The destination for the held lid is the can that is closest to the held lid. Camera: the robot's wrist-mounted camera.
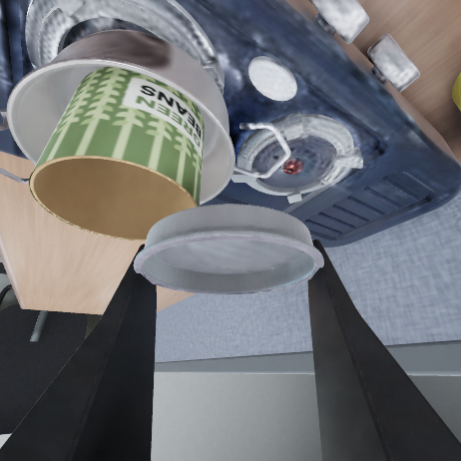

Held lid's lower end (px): (230, 245)
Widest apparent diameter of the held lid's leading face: 163 px
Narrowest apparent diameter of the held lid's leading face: 66 px
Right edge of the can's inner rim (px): (195, 217)
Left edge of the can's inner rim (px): (37, 197)
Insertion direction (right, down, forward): [-0.02, -0.85, 0.53]
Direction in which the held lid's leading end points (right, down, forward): [-0.03, -0.85, 0.52]
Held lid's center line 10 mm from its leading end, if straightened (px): (229, 271)
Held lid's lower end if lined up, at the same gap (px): (111, 249)
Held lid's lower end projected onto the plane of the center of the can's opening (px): (230, 204)

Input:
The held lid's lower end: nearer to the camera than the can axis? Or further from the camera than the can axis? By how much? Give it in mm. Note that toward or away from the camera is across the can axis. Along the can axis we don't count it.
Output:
Nearer, 14.7 mm

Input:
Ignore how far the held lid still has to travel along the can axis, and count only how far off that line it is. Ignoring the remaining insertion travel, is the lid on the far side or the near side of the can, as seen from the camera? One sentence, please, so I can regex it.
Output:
It is on the near side.

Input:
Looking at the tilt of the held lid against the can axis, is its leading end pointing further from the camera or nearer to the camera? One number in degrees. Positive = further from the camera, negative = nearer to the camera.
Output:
-1

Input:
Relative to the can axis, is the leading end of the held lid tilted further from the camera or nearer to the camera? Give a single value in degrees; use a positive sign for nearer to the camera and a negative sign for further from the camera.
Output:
1
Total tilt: 1°
